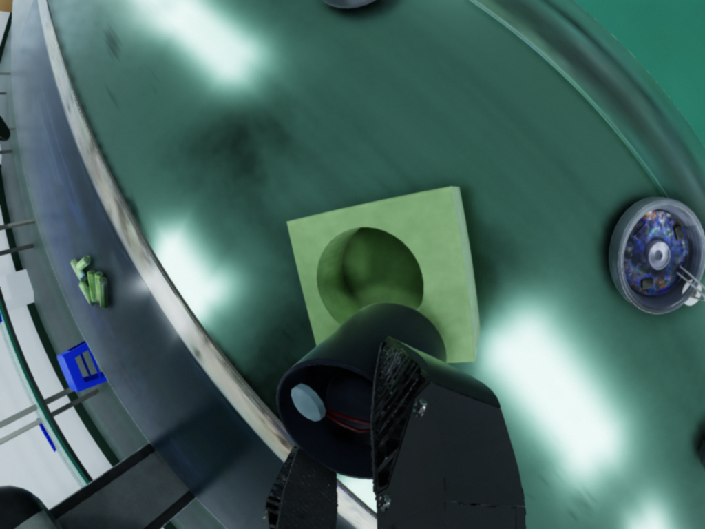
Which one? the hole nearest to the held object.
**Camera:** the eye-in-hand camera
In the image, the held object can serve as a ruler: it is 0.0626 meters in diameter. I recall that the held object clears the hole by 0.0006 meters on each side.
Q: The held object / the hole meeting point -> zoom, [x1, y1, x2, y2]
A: [230, 190, 550, 510]
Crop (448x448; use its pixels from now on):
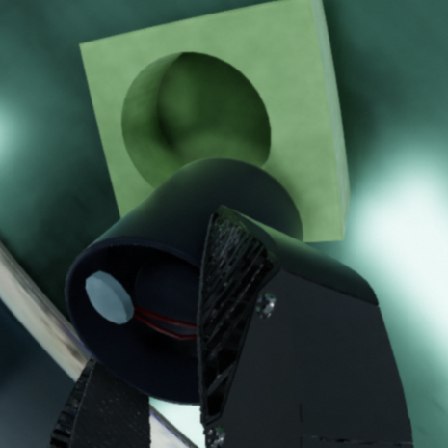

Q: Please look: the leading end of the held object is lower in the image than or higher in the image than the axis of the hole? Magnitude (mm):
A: 38 mm lower

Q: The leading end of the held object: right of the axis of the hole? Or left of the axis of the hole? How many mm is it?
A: 18 mm right
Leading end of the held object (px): [228, 227]
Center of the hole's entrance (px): [191, 132]
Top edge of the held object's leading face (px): [231, 156]
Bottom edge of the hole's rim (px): [190, 205]
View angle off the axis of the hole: 27°
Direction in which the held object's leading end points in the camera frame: [0.40, -0.22, 0.89]
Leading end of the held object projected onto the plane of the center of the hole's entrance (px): [230, 224]
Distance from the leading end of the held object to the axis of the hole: 41 mm
